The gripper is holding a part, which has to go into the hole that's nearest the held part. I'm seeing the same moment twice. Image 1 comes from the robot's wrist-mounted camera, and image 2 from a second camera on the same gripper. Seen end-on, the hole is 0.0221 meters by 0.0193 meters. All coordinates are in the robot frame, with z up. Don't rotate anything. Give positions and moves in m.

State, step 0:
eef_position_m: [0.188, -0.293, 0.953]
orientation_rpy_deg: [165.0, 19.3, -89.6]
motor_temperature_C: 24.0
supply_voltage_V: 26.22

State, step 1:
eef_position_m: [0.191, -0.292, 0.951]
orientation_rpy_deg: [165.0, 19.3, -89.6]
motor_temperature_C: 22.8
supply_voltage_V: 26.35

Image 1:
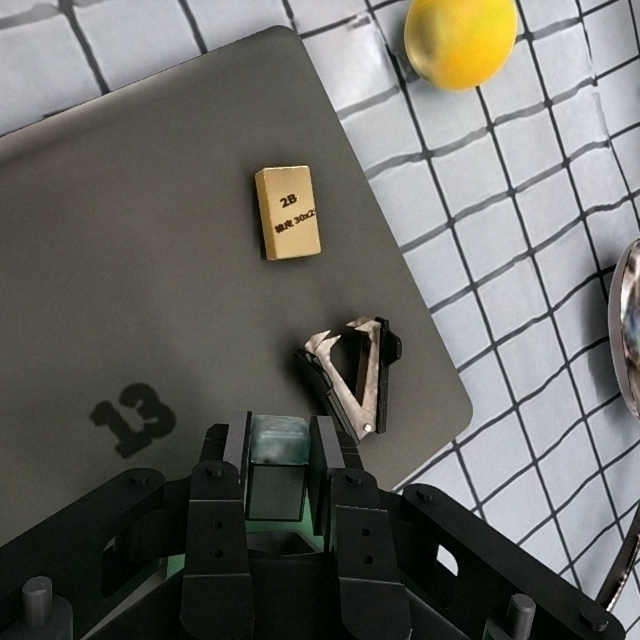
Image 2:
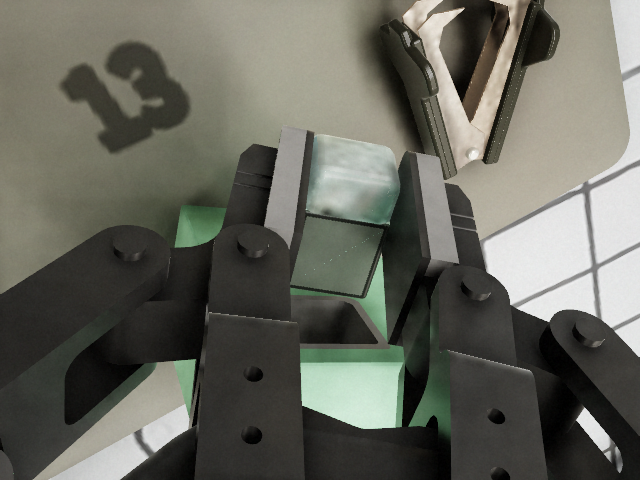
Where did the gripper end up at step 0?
[0.188, -0.293, 0.953]
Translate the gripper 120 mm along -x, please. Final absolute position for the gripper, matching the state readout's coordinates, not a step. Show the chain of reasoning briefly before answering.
Now at [0.191, -0.292, 0.951]
Move by [-0.120, 0.000, 0.000]
x: 0.191 - 0.120 = 0.071
y: -0.292 + 0.000 = -0.292
z: 0.951 + 0.000 = 0.951
So: [0.071, -0.292, 0.951]
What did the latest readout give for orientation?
[165.0, 19.3, -89.6]
